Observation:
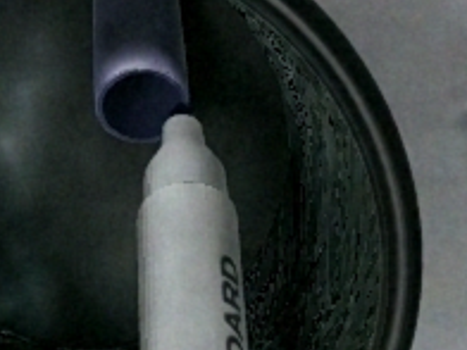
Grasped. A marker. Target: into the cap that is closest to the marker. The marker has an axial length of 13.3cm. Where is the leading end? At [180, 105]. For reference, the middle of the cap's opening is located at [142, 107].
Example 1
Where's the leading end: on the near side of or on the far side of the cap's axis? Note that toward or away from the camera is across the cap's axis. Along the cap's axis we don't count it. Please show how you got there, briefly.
Leading end at [180, 105], cap at [142, 107]
Gap along the axis ≈ 3.8 mm
Pushed straight in, it lands at [179, 90]
Its miss has a component of 14.2 px to the near side
Scale that way ≈ 4.87 px/mm
Offset = 14.2 / 4.87 = 2.9 mm
=> near side
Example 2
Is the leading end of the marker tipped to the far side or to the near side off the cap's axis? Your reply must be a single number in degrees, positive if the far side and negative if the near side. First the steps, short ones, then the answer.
If it were straight, the marker would be seen about 41° from end-on
It's seen about 39° from end-on
Its back end leans 41 - 39 = 2° to the near side, so its leading end points to the far side
=> 2
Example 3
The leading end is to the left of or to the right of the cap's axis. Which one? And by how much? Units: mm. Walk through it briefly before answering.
Leading end at [180, 105], cap at [142, 107]
Gap along the axis ≈ 3.8 mm
Pushed straight in, it lands at [179, 90]
Its miss has a component of 38.2 px right
Scale that way ≈ 6.01 px/mm
Offset = 38.2 / 6.01 = 6.4 mm
=> 6.4 mm right
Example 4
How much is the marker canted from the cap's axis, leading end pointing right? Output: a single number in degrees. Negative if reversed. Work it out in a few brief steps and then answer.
Leading end at [180, 105]
30 mm back along its center line: [188, 238]
If it were straight, that would be at [192, 241]
The difference has a component of 4.3 px left
At about 6.57 px/mm, that's 4.3 / 6.57 = 0.7 mm
Its back end leans asin(0.7 / 30) = 1° that way, so its leading end points right
=> 1
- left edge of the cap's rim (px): [101, 110]
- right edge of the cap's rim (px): [183, 104]
